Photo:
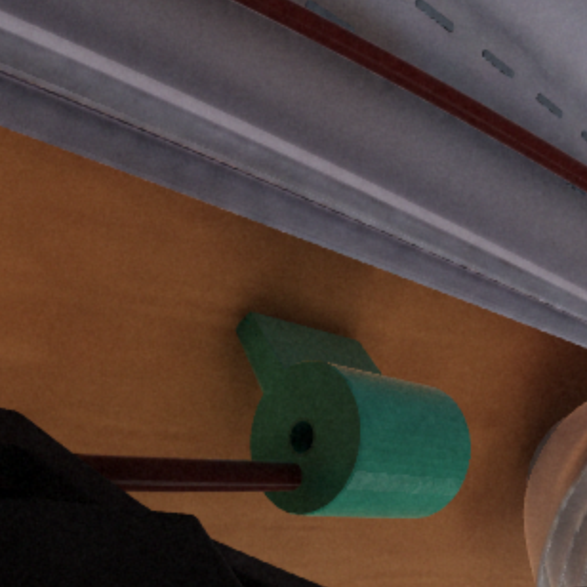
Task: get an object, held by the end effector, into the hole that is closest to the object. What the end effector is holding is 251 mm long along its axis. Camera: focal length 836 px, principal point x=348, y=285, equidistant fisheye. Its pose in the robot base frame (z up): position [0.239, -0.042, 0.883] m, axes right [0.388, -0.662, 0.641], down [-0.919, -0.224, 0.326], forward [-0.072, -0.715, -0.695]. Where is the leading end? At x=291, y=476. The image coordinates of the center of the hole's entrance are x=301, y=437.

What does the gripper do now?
Swing the object's back end 3° toward the top of the picture and 4° to the far side, pivoting on its leading end. Move the object 9 mm toward the top of the picture and 2 mm to the far side. Then push it straight in.

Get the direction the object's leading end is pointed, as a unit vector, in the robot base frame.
[0.02, -1.00, -0.09]

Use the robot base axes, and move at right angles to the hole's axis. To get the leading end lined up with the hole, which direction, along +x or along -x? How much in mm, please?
7 mm +x
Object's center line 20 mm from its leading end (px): x=225, y=475
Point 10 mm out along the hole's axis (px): x=269, y=432
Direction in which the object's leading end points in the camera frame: [0.61, 0.17, 0.77]
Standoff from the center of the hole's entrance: 4 mm
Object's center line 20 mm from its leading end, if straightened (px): x=221, y=469
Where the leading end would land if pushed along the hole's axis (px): x=304, y=477
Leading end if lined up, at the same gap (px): x=288, y=435
